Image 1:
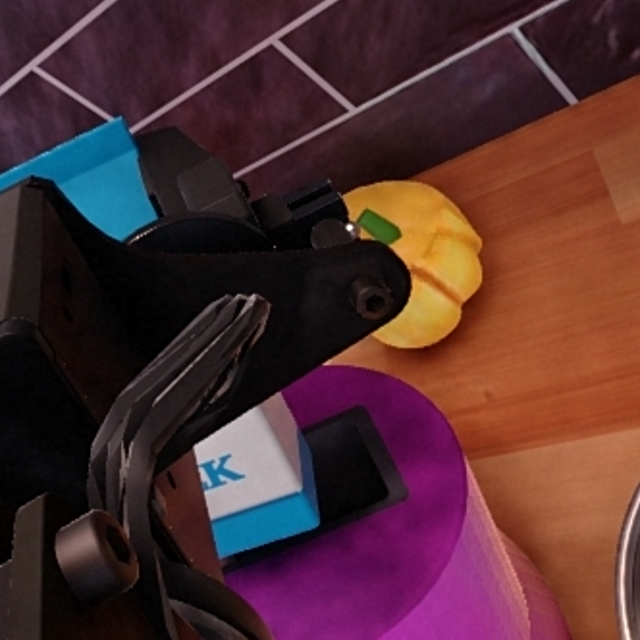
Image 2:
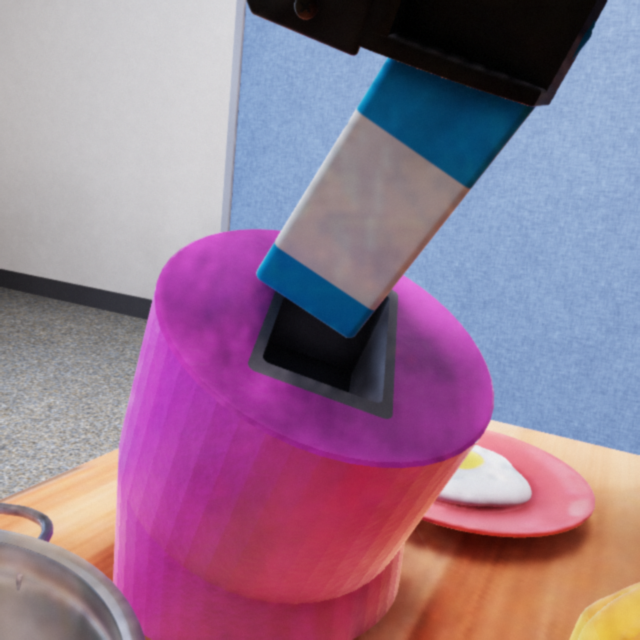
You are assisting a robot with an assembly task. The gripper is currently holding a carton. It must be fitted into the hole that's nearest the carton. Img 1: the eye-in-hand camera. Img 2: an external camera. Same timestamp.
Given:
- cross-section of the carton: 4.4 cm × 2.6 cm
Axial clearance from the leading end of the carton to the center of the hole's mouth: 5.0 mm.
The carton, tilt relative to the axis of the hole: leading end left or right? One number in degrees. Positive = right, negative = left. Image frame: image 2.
-11
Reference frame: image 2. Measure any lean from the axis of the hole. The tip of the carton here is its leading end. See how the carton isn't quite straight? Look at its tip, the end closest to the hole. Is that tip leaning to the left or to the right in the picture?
Left
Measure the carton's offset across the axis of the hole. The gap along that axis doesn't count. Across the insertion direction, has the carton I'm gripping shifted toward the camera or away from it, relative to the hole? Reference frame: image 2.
It has shifted away from the camera.
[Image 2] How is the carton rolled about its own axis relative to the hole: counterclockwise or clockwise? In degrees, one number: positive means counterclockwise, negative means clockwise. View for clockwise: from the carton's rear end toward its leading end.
-7
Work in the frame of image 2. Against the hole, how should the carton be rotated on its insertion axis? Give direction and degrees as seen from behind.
Anticlockwise 7°
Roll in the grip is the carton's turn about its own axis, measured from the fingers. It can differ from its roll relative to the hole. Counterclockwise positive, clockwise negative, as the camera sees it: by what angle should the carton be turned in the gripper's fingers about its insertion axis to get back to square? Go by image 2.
9°
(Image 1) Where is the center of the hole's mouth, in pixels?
(282,489)
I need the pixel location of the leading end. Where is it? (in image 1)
(227,517)
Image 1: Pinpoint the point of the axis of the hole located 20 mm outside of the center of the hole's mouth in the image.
(249,431)
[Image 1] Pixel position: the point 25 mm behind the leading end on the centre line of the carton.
(179,429)
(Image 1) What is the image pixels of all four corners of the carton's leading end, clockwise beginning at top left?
(150,508), (312,452), (323,529), (135,588)
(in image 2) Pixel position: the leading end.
(324,271)
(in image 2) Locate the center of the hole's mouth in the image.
(334,323)
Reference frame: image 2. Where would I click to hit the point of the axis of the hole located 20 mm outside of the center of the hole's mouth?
(366,254)
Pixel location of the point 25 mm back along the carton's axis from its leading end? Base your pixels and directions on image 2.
(379,191)
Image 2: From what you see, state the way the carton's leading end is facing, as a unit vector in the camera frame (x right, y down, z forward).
[-0.50, 0.69, 0.52]
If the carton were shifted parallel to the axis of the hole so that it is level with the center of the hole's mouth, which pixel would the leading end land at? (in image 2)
(317,287)
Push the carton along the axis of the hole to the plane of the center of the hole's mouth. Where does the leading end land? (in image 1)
(236,531)
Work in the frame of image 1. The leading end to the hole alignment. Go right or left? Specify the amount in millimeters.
Right, 14 mm
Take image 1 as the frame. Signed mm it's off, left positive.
14 mm
